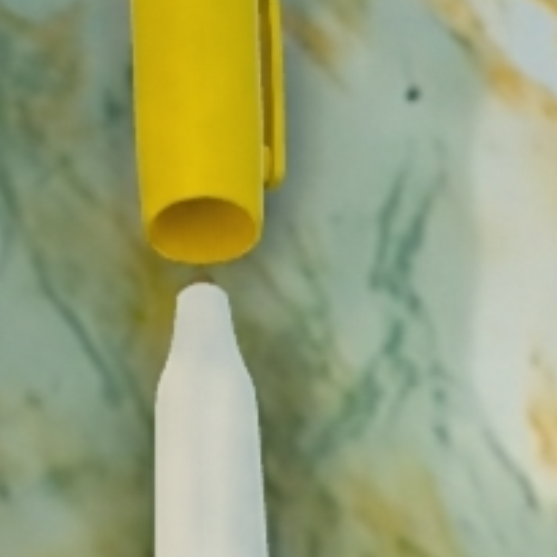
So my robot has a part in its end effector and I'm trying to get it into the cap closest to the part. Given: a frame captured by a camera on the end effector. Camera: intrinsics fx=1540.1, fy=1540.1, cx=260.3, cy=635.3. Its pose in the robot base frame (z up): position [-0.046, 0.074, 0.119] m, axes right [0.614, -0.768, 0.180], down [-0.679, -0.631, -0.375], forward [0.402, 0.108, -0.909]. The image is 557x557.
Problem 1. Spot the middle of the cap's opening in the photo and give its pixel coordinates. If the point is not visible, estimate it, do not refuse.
(203, 231)
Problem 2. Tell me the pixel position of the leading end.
(201, 272)
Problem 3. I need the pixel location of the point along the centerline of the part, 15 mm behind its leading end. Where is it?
(207, 429)
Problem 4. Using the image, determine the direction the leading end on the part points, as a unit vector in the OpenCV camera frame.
[-0.04, -0.92, 0.38]
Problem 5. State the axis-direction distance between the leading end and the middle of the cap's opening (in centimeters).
0.85 cm
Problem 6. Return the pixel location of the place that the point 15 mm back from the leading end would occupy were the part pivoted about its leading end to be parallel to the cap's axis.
(207, 430)
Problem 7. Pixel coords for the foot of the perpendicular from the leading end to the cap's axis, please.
(206, 313)
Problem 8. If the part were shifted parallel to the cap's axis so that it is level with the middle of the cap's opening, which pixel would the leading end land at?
(198, 188)
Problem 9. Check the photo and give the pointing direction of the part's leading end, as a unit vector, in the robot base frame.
[0.75, 0.66, -0.01]
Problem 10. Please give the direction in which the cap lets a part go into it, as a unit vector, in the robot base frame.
[0.75, 0.66, 0.01]
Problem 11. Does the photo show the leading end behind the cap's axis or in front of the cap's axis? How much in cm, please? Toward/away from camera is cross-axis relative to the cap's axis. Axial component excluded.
In front, 0.61 cm
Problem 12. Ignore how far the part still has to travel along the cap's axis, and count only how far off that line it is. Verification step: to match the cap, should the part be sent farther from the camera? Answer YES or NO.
YES
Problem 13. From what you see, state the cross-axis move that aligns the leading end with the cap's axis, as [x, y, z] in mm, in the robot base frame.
[0.9, -0.9, -6.0]
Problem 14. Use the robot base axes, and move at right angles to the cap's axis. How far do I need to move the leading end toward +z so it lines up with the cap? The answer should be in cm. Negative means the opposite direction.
-0.60
